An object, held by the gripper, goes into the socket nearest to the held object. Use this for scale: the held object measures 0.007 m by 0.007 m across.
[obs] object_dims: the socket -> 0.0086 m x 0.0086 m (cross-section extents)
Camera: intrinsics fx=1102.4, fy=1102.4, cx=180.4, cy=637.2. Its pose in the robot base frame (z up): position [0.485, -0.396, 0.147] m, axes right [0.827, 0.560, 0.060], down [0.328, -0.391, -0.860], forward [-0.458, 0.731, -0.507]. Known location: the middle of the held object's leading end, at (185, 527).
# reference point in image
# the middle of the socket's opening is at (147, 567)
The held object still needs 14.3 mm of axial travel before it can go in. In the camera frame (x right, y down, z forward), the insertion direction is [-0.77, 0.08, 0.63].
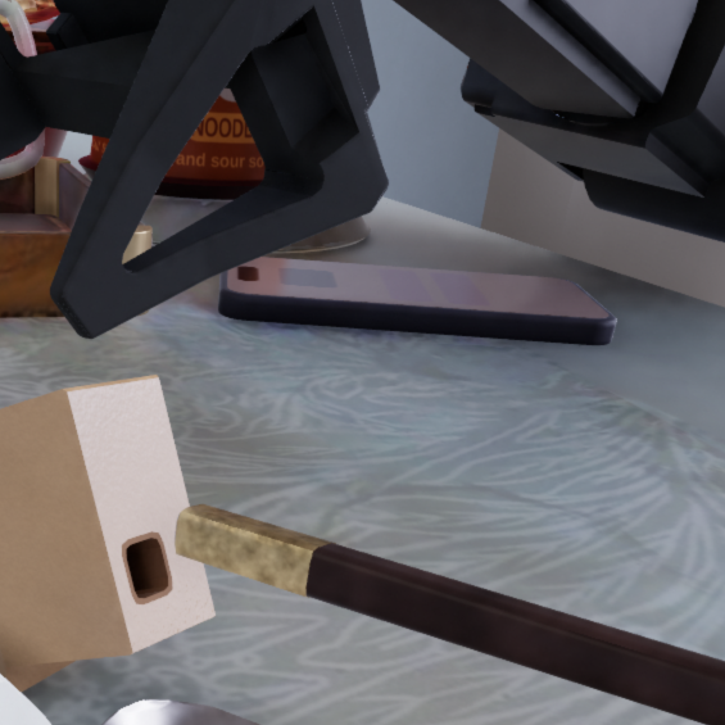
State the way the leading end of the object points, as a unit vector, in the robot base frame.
[-1.00, 0.04, -0.05]
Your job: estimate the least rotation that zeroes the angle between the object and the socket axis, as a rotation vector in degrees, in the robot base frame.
[-1, -23, 2]
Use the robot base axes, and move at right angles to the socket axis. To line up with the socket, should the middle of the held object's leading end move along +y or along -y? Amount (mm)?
+y, 5.8 mm
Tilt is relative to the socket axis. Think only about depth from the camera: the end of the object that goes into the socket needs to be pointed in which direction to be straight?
Away from the camera
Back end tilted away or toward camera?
away
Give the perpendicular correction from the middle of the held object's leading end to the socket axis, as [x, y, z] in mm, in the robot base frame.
[2.8, 5.8, -5.7]
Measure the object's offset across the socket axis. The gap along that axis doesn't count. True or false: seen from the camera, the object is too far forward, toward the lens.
True
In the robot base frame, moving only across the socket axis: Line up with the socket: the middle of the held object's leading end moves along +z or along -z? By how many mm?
-z, 5.7 mm
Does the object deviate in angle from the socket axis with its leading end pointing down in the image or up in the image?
Up
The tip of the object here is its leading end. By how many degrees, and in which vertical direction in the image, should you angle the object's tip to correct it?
23° down
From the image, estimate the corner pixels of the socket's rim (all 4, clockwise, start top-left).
(123, 546), (158, 535), (170, 587), (137, 601)
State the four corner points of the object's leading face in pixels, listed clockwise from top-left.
(174, 507), (203, 500), (196, 547), (168, 555)
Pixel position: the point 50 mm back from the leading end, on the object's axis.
(526, 633)
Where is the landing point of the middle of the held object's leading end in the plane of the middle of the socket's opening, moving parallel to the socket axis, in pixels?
(112, 541)
